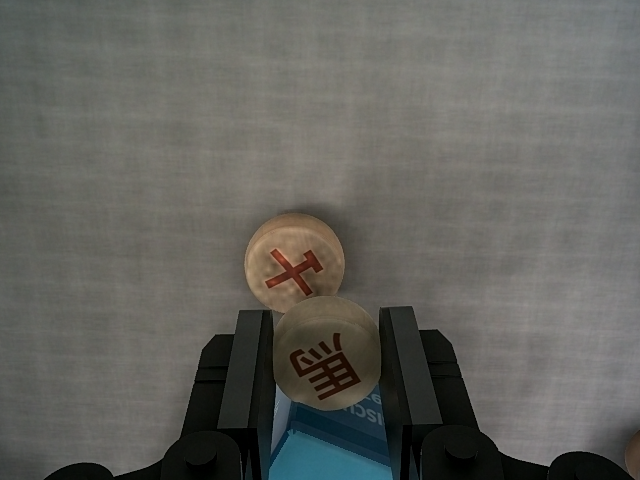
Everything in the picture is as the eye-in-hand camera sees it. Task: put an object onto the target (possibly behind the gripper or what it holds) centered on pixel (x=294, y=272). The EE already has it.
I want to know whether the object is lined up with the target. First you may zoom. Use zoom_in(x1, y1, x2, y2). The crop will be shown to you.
zoom_in(170, 130, 470, 430)
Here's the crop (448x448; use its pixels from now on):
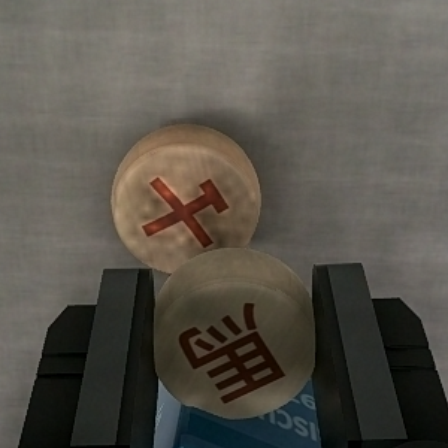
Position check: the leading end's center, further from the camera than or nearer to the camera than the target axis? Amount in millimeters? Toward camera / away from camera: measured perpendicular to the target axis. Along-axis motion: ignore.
Further, 10 mm
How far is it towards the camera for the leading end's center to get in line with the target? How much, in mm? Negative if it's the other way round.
+10
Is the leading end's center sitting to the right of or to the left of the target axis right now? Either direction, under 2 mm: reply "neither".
Right
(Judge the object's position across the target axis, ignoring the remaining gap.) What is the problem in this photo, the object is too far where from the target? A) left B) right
B
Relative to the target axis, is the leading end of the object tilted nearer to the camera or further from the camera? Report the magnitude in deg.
Nearer, 0.2 deg
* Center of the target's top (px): (185, 213)
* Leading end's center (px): (233, 314)
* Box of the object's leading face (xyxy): [154, 245, 312, 380]
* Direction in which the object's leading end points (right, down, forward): [-0.01, -0.39, 0.92]
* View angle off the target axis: 25.9 deg
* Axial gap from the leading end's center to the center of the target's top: 16 mm
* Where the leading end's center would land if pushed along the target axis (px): (232, 265)
